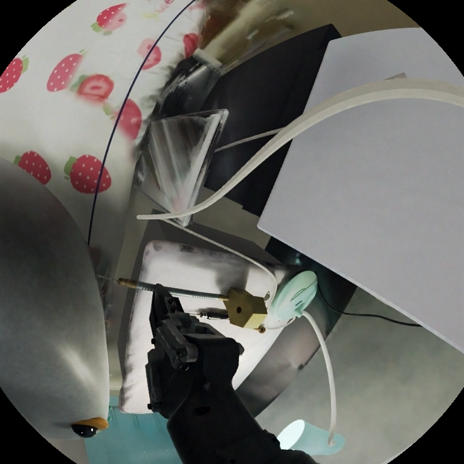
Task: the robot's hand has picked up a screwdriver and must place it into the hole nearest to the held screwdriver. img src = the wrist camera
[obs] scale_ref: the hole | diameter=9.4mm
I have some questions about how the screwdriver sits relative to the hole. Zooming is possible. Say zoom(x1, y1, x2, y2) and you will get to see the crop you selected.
zoom(180, 250, 280, 350)
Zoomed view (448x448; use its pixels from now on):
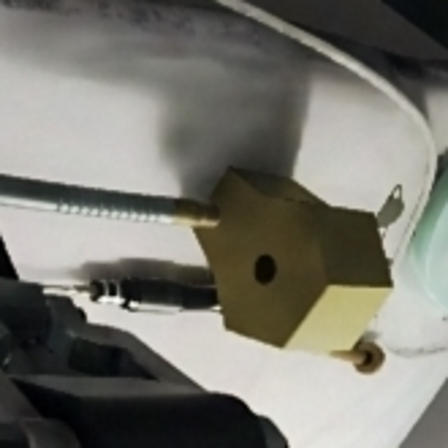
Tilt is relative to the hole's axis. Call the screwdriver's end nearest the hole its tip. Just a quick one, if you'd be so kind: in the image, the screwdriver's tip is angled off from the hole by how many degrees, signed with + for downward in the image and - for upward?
-3°
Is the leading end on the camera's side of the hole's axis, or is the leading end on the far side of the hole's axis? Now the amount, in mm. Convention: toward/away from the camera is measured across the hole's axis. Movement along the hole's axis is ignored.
far side, 4.0 mm
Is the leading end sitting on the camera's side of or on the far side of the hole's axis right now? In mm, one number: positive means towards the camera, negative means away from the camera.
-4.0
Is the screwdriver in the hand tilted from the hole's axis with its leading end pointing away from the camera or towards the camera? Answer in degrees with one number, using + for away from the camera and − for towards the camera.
-1
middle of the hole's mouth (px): [264, 269]
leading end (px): [215, 215]
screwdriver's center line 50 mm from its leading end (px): [68, 199]
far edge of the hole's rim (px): [254, 267]
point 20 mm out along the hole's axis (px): [215, 265]
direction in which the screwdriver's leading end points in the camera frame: [0.75, 0.28, 0.60]
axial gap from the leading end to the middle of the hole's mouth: 19.0 mm
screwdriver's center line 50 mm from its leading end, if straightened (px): [71, 190]
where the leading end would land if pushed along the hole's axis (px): [261, 221]
